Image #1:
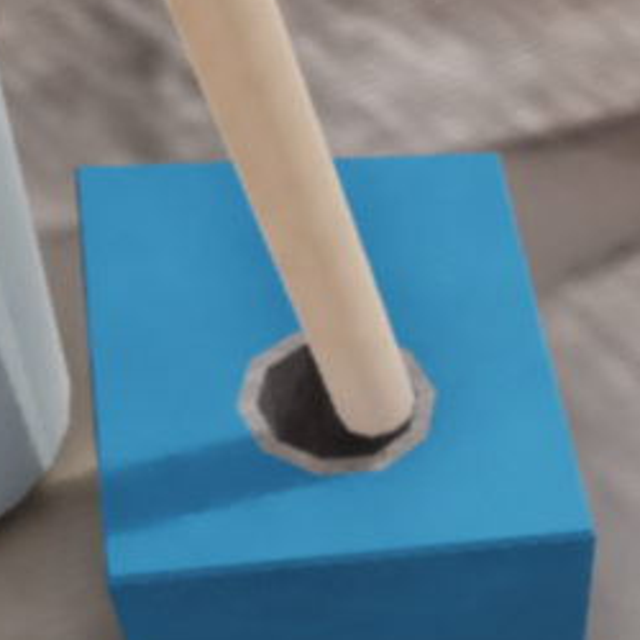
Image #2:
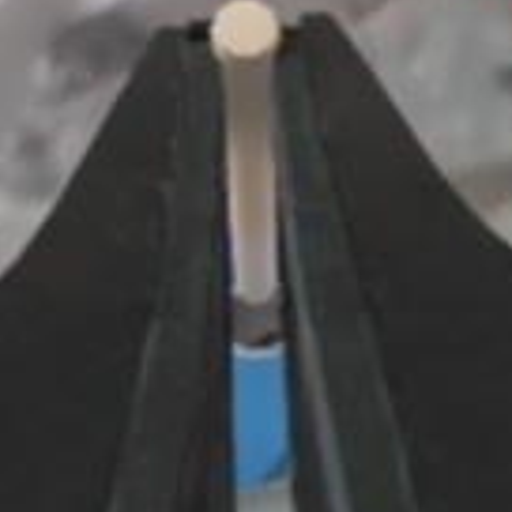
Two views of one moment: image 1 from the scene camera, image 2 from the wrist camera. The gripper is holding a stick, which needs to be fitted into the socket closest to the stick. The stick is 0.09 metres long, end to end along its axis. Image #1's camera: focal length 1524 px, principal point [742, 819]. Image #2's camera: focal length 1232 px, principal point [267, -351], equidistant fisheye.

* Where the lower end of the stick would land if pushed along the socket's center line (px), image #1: [380, 430]
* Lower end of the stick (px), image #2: [256, 288]
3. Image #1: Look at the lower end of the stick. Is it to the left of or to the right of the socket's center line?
Right
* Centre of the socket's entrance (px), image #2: [258, 316]
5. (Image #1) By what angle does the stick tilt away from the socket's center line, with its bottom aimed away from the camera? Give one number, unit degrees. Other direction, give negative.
-3.6
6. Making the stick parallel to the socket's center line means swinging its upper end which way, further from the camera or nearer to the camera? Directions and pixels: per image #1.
Nearer
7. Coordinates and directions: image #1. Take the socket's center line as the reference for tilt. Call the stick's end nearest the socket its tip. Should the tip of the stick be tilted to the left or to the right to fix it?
The tip should be tilted to the left.
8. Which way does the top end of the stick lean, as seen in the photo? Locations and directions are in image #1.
Left
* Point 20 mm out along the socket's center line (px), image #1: [308, 128]
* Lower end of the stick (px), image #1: [378, 411]
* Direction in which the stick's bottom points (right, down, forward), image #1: [0.07, 0.50, 0.86]
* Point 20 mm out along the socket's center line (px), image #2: [236, 259]
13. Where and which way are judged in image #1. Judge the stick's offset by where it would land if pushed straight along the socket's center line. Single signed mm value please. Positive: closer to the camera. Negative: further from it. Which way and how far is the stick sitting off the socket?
2.8
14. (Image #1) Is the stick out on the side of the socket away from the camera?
No
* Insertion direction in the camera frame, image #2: [0.13, 0.79, 0.60]
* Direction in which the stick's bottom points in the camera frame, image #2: [0.00, 0.67, 0.75]
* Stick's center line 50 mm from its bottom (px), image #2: [252, 186]
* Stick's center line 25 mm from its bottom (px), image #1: [234, 36]
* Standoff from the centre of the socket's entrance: 1.7 mm
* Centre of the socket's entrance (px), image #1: [337, 399]
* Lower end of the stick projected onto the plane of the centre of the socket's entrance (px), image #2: [257, 293]
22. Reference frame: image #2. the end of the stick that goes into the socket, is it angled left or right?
left
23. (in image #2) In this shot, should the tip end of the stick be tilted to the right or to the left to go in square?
It should be tilted to the right.
